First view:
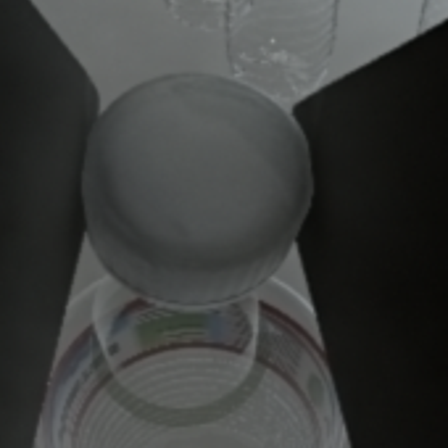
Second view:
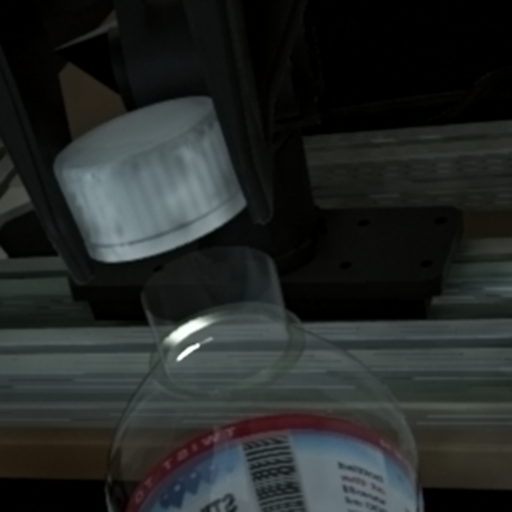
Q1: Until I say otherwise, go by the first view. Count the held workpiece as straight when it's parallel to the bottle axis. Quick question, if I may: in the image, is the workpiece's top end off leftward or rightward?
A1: It is off 6° rightward.
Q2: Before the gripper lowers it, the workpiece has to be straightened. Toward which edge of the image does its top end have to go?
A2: Left
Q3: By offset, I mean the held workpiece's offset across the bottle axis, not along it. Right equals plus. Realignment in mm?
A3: -3.5 mm
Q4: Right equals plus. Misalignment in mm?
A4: 3.5 mm
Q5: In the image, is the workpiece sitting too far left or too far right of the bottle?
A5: Right
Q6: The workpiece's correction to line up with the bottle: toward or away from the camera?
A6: Toward
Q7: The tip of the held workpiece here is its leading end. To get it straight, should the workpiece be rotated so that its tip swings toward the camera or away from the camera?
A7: Toward the camera
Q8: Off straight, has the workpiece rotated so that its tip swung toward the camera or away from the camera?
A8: Away from the camera
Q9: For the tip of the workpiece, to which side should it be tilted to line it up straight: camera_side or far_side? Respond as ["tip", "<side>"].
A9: ["tip", "camera_side"]
